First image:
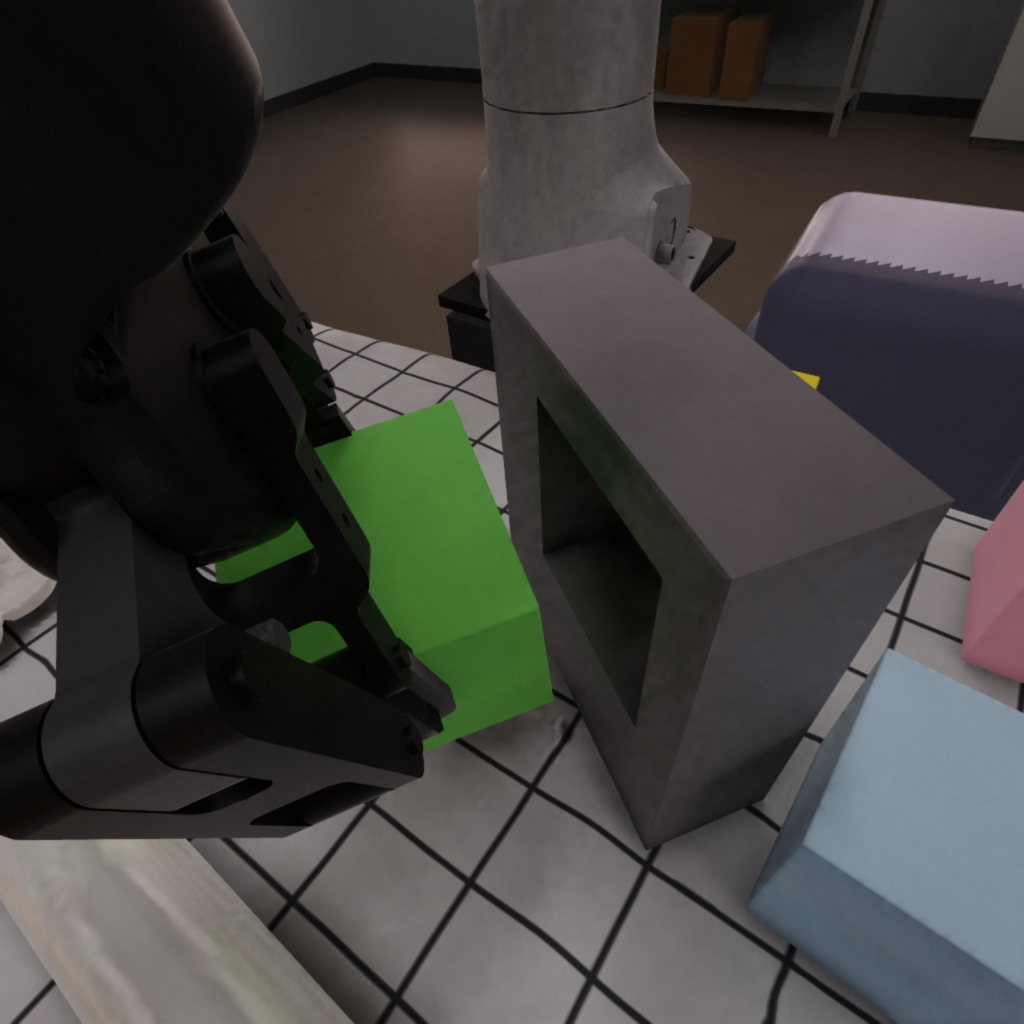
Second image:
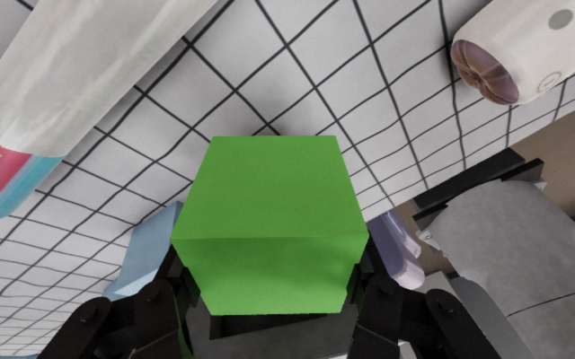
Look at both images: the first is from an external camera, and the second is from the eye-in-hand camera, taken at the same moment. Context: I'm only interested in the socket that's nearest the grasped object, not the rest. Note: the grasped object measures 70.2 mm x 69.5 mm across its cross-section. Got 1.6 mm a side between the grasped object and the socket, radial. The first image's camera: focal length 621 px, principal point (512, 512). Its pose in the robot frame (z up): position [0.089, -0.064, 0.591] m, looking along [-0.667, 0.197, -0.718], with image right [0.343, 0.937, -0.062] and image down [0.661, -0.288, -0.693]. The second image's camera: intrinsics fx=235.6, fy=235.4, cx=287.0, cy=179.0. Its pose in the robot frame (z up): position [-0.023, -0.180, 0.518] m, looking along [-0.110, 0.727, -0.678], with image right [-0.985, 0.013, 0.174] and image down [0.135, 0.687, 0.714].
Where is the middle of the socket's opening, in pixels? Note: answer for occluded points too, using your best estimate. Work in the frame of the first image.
(586, 563)

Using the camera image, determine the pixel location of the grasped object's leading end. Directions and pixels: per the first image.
(505, 557)

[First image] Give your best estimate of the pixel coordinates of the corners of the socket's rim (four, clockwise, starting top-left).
(536, 395), (662, 578), (635, 728), (543, 554)

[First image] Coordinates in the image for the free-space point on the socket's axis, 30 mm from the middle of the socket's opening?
(491, 595)

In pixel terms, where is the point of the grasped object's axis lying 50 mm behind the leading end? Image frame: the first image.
(344, 615)

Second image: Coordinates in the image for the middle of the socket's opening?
(263, 270)

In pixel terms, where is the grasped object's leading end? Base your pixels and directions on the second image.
(276, 256)

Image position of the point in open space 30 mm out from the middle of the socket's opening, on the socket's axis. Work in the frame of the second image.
(259, 251)

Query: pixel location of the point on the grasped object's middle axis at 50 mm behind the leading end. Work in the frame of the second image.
(274, 204)

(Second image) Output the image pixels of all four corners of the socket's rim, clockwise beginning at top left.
(213, 234), (302, 220), (327, 316), (209, 340)

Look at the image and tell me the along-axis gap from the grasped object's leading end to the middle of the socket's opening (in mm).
22 mm

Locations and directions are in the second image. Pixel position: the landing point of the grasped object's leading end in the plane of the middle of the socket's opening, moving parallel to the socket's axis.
(278, 270)

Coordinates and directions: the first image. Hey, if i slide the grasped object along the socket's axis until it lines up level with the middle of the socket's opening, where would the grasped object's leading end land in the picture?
(572, 535)

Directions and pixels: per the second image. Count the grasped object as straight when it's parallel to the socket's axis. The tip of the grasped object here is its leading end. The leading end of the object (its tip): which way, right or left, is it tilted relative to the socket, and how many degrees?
Left, 2°

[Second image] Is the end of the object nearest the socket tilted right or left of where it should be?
left

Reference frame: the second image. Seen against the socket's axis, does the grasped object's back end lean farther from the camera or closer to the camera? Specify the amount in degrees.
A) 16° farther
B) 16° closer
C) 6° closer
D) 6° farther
D

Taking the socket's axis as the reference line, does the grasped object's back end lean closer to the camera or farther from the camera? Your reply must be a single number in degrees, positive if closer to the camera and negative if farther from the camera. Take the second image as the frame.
-6

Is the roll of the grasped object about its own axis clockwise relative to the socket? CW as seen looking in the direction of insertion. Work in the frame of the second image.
Yes

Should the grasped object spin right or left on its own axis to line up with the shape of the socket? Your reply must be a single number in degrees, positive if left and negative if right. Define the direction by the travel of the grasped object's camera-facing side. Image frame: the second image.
-9

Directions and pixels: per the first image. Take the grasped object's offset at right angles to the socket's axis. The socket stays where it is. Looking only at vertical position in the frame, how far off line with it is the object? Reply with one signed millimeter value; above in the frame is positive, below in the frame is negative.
+9 mm
